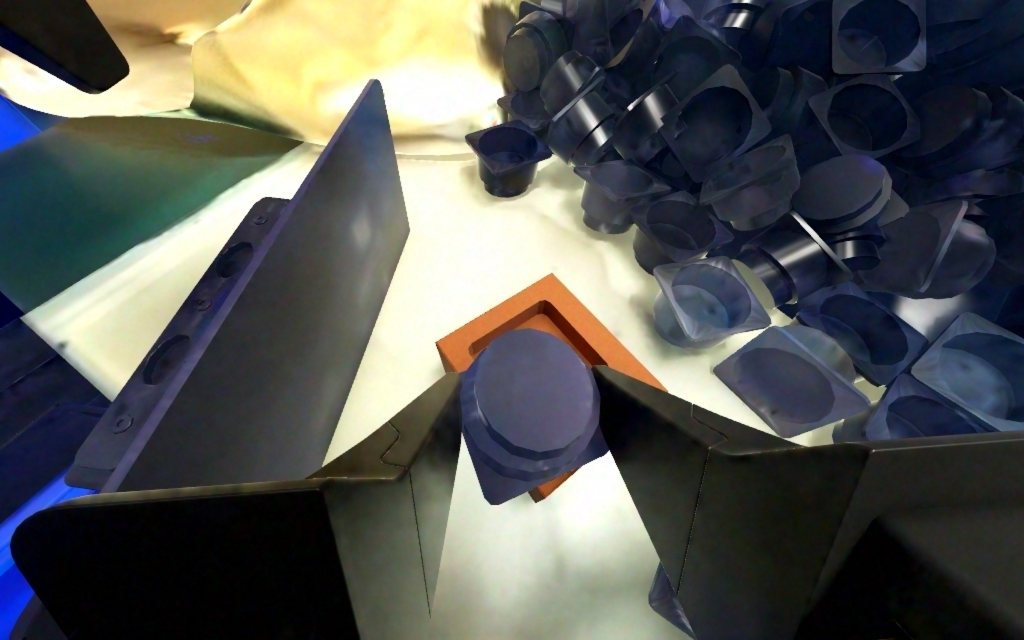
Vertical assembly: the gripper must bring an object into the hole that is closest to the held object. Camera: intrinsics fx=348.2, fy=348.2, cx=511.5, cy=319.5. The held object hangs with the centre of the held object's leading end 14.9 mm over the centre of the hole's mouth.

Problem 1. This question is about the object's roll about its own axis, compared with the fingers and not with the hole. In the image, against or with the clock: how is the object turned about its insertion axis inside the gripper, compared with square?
against the clock
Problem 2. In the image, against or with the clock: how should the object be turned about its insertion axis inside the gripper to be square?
with the clock
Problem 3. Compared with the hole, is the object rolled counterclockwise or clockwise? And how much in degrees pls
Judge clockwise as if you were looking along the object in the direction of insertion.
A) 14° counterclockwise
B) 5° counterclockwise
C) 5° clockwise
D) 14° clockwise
D
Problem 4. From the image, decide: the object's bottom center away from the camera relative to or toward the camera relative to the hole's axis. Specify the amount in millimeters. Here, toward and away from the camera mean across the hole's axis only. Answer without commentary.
toward, 27.9 mm
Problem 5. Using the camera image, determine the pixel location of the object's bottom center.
x=525, y=414
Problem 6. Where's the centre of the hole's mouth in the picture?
x=538, y=358
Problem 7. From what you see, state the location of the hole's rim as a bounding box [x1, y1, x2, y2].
[464, 297, 613, 435]
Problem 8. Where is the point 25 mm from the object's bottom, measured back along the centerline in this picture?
x=532, y=389
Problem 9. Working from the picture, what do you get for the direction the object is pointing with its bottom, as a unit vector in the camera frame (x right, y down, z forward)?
[-0.04, 0.51, 0.86]
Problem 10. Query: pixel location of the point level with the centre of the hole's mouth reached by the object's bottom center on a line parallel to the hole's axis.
x=522, y=425
